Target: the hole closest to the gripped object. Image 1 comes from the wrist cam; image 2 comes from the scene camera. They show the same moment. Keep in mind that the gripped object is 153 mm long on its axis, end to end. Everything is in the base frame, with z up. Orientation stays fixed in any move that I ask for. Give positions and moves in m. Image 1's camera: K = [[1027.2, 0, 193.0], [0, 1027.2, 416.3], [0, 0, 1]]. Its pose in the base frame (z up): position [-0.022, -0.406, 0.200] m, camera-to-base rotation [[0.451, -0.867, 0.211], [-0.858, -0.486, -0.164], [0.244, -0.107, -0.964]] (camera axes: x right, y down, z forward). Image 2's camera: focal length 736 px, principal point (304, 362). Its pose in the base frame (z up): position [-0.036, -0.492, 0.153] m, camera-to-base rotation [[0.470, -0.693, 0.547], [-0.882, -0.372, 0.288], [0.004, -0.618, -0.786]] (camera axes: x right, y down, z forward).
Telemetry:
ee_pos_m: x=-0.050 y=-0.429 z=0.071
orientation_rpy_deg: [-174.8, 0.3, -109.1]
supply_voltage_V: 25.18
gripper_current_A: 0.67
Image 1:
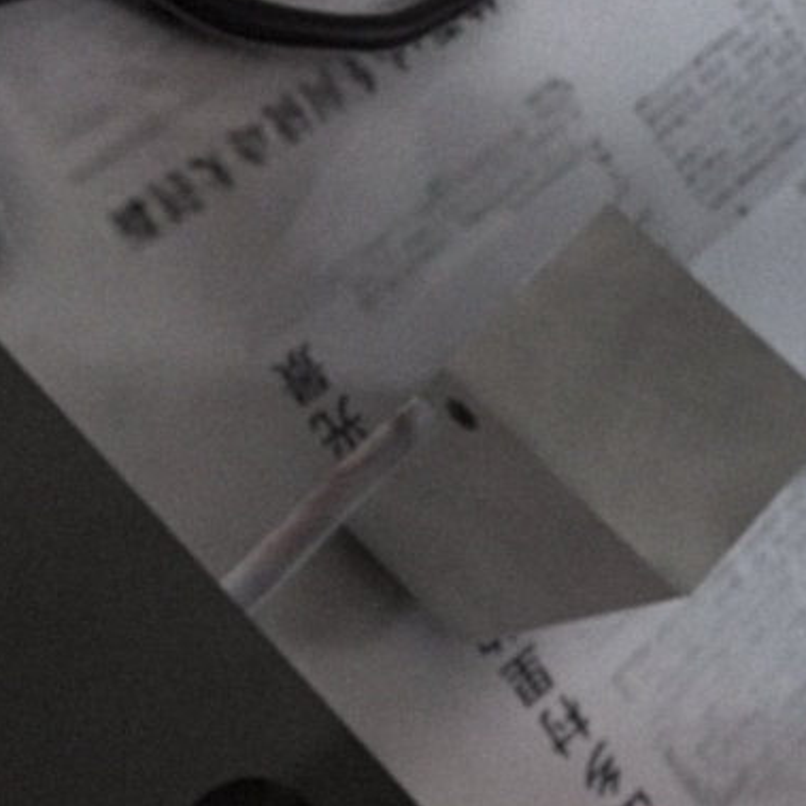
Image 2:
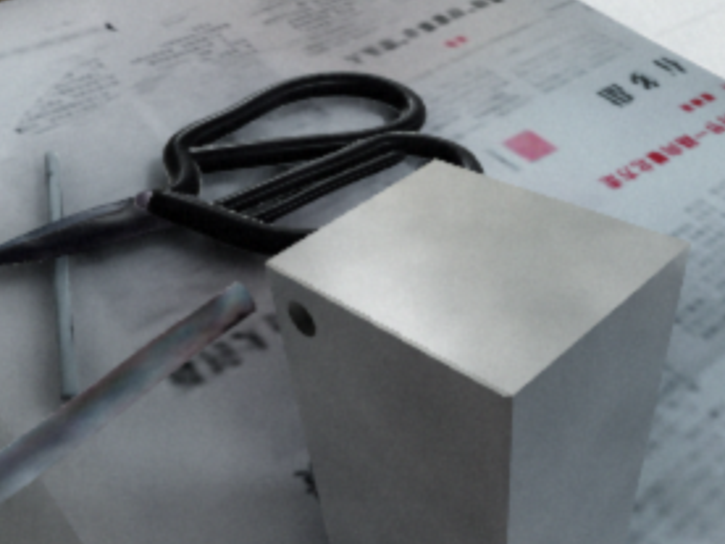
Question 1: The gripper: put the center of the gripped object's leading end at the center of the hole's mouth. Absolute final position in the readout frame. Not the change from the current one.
x=-0.046 y=-0.435 z=0.066
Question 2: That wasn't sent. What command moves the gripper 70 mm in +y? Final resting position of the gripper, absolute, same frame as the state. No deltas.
x=-0.050 y=-0.359 z=0.071
